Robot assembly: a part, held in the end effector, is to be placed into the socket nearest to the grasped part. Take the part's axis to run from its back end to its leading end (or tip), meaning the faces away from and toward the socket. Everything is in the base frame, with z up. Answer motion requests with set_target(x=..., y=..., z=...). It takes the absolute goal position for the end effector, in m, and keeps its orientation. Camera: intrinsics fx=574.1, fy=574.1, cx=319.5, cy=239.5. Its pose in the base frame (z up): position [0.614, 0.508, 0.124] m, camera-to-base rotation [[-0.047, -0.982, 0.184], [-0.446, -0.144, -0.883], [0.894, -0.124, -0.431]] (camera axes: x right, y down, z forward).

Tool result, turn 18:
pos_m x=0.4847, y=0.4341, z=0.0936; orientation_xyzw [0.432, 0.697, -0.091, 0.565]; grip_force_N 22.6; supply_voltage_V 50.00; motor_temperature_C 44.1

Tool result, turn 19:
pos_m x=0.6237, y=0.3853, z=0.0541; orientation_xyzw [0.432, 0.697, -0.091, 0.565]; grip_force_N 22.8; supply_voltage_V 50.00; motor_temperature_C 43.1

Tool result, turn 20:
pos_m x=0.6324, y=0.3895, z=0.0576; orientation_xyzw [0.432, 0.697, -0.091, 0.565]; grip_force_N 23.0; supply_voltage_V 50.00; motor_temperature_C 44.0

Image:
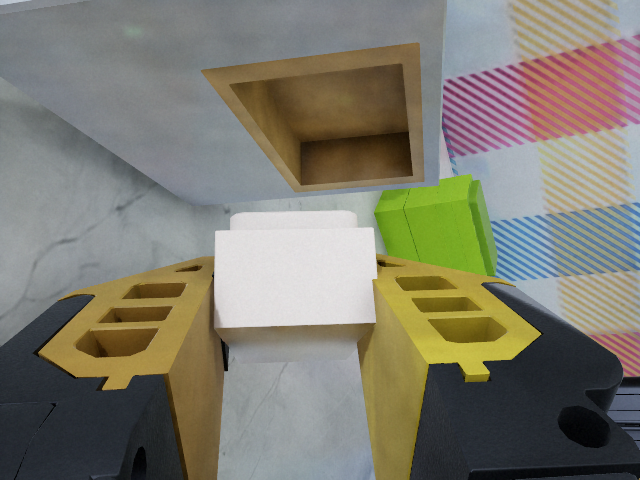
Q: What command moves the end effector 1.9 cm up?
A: set_target(x=0.6324, y=0.3895, z=0.0766)
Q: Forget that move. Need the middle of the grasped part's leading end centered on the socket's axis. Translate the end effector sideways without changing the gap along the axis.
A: set_target(x=0.6325, y=0.3910, z=0.0724)
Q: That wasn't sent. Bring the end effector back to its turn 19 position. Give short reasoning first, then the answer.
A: Now at x=0.6324, y=0.3895, z=0.0576
Move by x=-0.0087, y=-0.0042, z=-0.0035
x: 0.6324 - 0.0087 = 0.6237
y: 0.3895 - 0.0042 = 0.3853
z: 0.0576 - 0.0035 = 0.0541
Final answer: set_target(x=0.6237, y=0.3853, z=0.0541)
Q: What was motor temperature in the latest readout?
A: 44.0 C
